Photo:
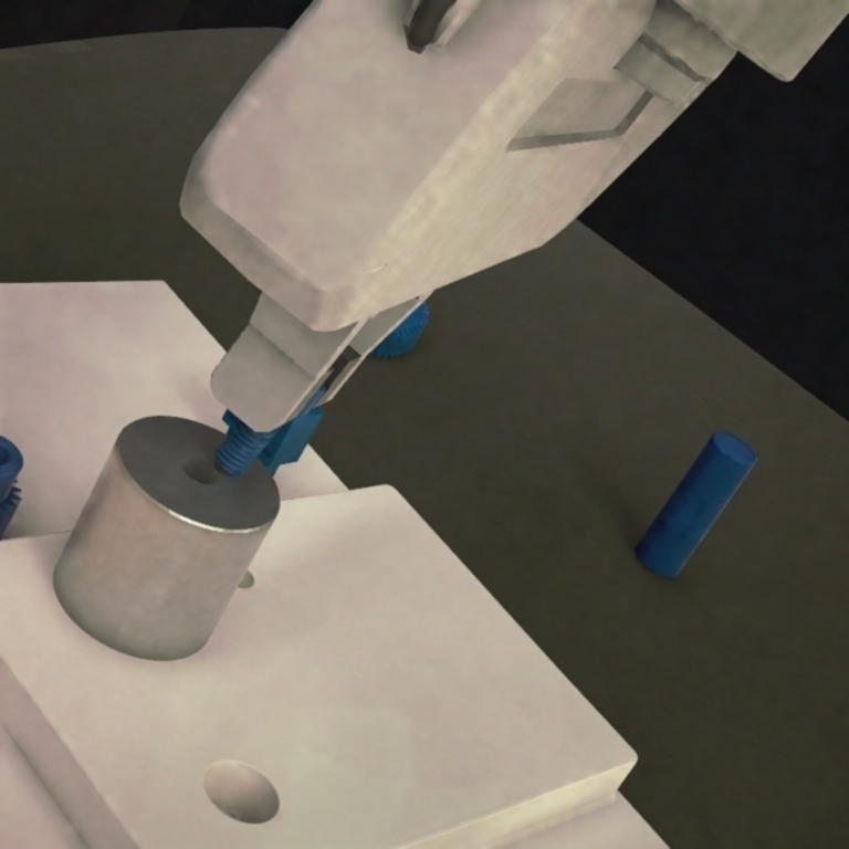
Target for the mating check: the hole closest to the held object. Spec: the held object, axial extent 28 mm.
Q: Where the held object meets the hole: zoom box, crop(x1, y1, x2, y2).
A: crop(130, 380, 290, 540)
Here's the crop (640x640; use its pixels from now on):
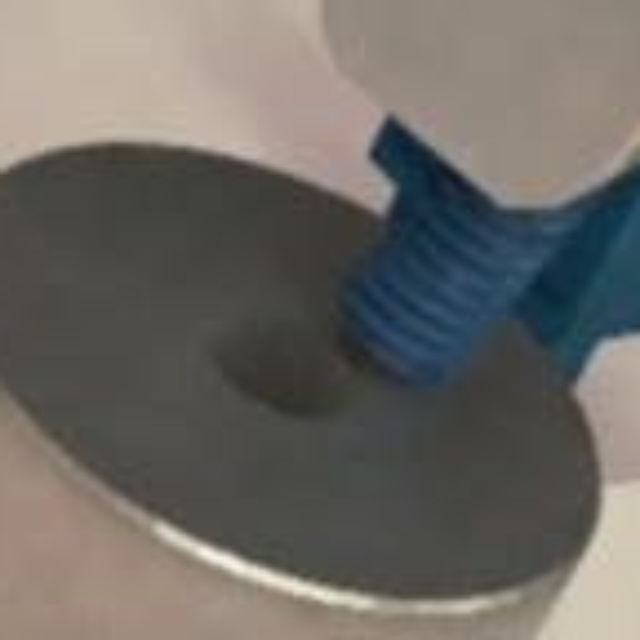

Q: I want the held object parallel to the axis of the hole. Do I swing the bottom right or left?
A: Right

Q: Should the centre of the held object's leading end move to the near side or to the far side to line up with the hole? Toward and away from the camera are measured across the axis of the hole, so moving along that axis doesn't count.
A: Near side

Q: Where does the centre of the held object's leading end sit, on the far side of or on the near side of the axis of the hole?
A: Far side

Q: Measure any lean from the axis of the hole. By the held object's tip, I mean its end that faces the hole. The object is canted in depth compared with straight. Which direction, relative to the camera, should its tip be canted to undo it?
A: Away from the camera

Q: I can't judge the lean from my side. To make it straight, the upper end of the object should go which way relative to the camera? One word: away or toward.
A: toward

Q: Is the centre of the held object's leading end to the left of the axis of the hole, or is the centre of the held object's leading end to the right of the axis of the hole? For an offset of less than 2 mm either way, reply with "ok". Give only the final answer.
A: Right

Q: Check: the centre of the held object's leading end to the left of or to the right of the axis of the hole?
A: Right
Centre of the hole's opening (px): (281, 365)
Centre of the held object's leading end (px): (391, 335)
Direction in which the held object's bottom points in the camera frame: [-0.61, 0.72, 0.32]
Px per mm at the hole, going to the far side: 9.8
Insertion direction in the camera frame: [-0.45, 0.76, 0.46]
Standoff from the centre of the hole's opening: 1.1 mm
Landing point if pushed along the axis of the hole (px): (383, 351)
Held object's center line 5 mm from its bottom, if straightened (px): (427, 266)
